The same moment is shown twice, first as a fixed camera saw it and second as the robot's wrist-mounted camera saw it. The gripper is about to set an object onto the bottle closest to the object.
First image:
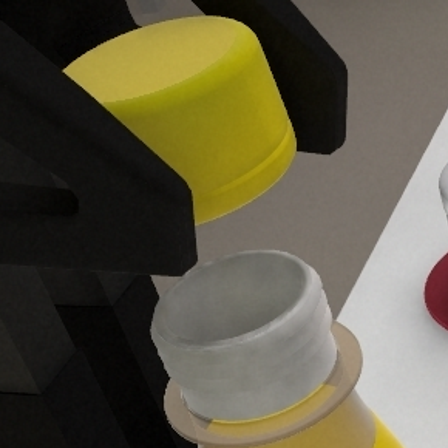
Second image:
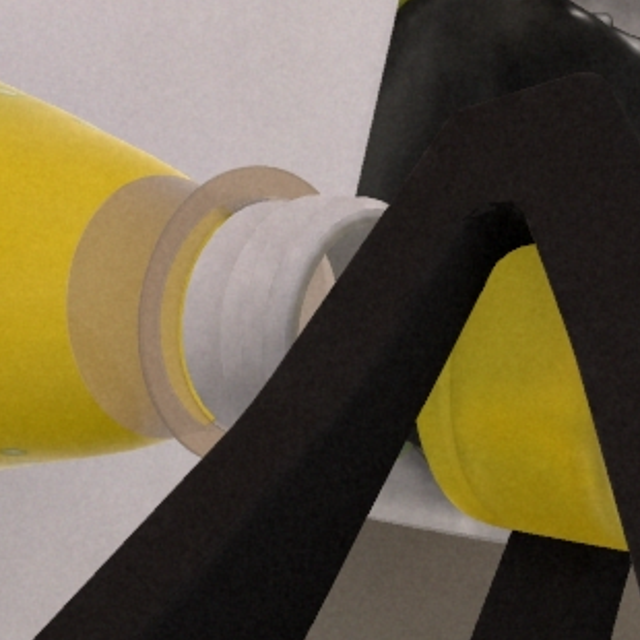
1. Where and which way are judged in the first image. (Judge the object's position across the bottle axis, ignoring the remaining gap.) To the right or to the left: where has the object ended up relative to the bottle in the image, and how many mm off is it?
To the right, 1 mm
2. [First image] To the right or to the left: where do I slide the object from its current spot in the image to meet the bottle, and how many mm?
To the left, 1 mm
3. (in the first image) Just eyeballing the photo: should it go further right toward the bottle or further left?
It should go further left.
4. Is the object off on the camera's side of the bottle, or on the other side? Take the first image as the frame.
the other side
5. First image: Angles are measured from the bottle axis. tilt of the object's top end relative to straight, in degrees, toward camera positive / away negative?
-2°
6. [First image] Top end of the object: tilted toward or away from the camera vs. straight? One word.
away
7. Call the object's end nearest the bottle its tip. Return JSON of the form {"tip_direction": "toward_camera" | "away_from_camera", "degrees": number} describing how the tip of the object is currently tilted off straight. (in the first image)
{"tip_direction": "toward_camera", "degrees": 2}
